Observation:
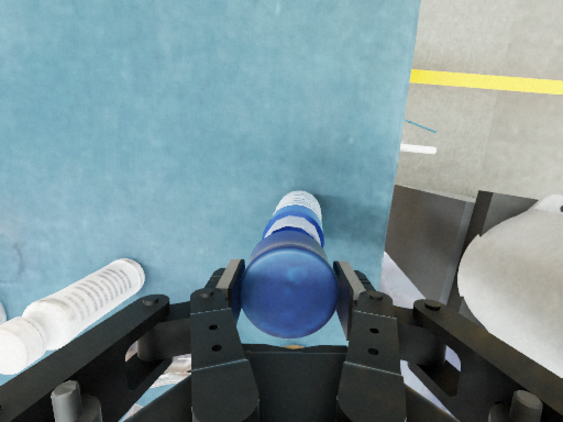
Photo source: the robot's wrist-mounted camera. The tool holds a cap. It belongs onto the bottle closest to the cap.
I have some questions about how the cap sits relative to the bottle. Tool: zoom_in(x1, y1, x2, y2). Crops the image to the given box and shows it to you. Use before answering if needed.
zoom_in(210, 210, 350, 350)
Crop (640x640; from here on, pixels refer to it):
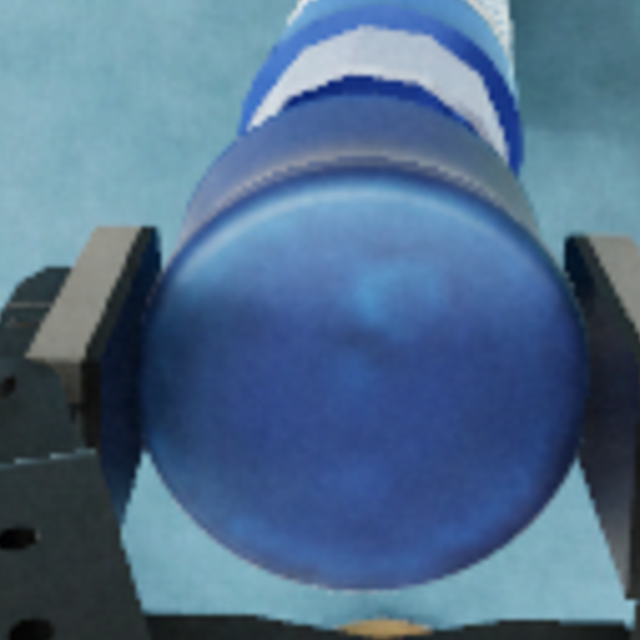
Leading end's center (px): (359, 269)
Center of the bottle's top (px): (367, 202)
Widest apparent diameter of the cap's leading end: 368 px
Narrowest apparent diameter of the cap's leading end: 342 px
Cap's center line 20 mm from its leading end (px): (361, 341)
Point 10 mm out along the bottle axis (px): (362, 225)
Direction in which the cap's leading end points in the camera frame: [0.01, -0.21, 0.98]
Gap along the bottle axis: 17.3 mm
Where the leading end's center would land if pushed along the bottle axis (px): (368, 225)

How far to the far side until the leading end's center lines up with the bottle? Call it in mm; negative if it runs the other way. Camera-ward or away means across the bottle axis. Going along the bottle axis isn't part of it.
-3.3

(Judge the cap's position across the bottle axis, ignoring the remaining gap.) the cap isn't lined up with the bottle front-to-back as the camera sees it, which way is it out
back, away from the camera

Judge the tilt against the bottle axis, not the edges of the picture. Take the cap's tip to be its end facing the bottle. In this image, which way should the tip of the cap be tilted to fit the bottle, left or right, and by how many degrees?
Right, 5 degrees

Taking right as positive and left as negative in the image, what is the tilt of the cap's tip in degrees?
-5°
